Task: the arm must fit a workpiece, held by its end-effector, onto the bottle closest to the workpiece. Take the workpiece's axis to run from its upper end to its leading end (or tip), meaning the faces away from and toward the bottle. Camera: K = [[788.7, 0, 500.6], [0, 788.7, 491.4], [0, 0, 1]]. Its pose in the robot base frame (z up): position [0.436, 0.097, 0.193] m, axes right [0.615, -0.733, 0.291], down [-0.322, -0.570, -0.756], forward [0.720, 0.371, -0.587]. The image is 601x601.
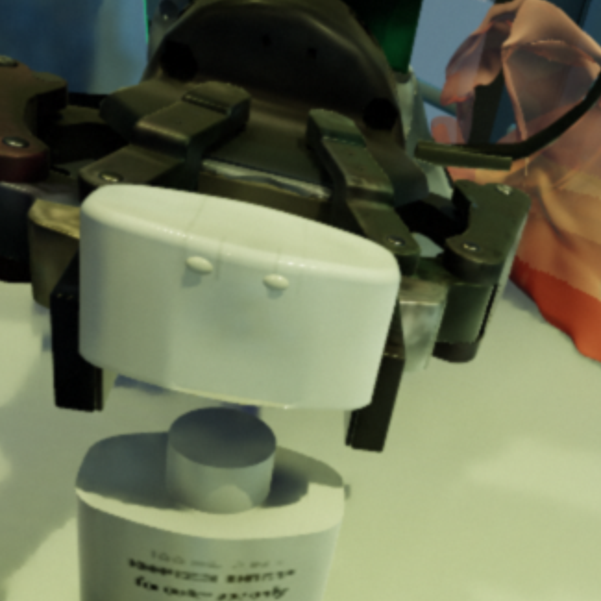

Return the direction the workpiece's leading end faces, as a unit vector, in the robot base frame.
[-0.10, -0.11, -0.99]
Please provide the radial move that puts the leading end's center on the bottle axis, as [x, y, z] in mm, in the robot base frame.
[-2.1, -1.7, 0.0]
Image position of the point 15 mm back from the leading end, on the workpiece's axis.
(246, 278)
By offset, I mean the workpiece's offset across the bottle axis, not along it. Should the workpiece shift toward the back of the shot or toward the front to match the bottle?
Toward the front
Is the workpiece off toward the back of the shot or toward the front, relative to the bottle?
Toward the back
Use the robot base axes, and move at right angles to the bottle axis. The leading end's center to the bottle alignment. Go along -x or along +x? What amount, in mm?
2 mm -x
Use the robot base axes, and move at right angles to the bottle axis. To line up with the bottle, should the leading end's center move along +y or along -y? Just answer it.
-y
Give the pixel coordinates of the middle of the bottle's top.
(223, 436)
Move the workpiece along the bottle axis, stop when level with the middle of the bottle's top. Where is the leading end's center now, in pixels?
(228, 428)
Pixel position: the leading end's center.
(235, 364)
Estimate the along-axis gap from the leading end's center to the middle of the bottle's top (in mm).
13
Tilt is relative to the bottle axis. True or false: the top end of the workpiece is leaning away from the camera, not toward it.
True
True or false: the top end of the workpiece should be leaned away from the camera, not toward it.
False
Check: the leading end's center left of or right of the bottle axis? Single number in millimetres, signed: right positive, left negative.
1
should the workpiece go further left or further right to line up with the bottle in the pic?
further left
